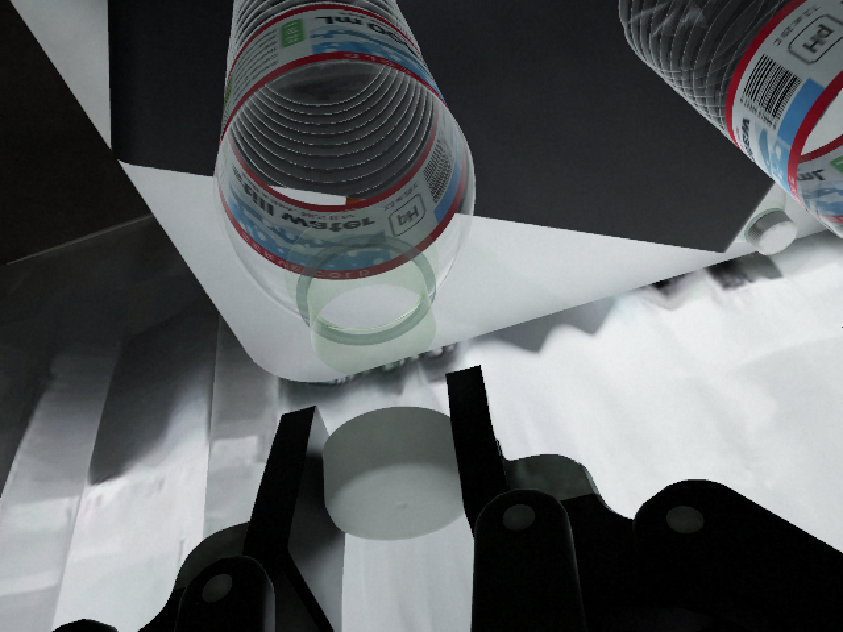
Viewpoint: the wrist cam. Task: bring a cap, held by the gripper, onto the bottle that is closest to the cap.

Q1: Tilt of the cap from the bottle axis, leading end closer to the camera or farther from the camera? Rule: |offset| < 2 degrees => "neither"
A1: neither

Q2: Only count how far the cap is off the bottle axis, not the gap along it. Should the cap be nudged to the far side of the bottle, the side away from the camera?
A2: No

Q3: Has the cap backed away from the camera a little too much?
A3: Yes

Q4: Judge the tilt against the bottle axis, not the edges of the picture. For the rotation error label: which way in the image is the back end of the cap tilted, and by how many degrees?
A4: Left, 3°

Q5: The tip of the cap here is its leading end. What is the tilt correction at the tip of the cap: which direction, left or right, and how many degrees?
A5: Left, 3°
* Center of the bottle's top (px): (367, 296)
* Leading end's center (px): (395, 453)
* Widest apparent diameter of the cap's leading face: 146 px
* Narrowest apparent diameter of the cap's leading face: 85 px
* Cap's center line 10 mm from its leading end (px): (400, 499)
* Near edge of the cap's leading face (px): (387, 407)
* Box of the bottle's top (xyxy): [296, 238, 436, 346]
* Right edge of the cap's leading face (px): (467, 442)
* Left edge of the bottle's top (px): (297, 309)
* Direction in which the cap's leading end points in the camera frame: [-0.13, -0.68, 0.73]
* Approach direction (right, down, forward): [-0.18, -0.67, 0.72]
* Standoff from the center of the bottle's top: 27 mm
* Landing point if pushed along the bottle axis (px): (377, 352)
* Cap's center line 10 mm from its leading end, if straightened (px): (403, 499)
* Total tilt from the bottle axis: 3 degrees
